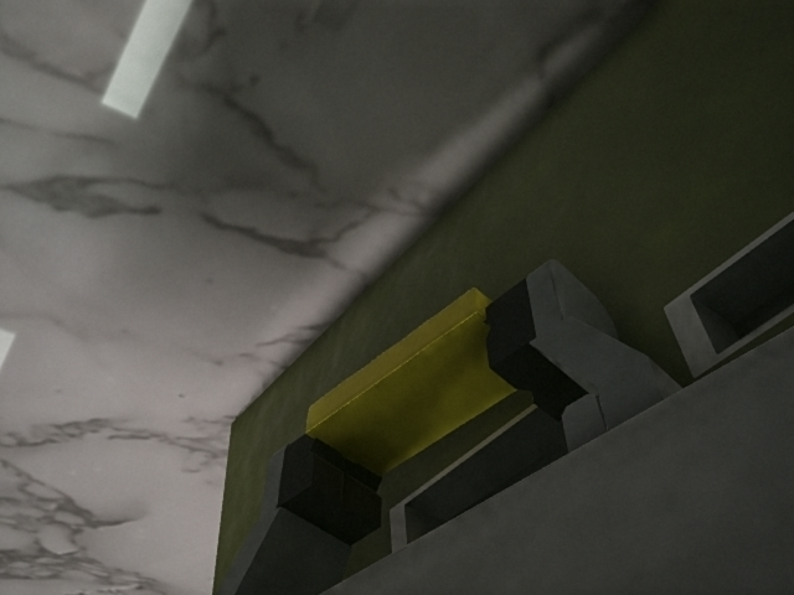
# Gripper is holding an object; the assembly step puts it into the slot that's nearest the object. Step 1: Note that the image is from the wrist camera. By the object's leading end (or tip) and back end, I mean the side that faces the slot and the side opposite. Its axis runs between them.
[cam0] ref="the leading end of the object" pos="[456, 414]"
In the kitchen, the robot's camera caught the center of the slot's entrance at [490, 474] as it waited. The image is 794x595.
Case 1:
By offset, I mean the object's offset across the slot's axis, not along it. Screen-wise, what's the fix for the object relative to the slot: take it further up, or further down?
Take it further down on the screen.
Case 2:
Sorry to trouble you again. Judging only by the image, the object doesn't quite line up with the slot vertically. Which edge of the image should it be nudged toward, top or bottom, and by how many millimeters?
Bottom, 7.5 mm
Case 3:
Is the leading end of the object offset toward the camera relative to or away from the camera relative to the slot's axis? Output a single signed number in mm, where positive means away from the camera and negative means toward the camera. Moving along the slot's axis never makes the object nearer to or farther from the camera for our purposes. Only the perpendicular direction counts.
8.5
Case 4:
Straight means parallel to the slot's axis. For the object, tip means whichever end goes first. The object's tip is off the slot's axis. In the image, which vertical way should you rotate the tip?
Up
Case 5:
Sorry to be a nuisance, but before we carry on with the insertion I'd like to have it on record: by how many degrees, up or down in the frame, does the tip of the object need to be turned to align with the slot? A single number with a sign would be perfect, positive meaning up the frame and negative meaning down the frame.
+8°
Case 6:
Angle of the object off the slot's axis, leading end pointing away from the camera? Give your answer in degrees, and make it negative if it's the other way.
2
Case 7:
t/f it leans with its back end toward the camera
true
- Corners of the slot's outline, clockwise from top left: [404, 504], [581, 375], [598, 434], [408, 562]
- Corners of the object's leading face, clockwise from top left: [377, 451], [543, 343], [549, 370], [377, 478]
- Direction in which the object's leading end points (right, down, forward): [0.70, 0.54, 0.46]
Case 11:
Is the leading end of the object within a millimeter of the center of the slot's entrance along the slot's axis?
No
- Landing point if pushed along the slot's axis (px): [480, 425]
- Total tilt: 8°
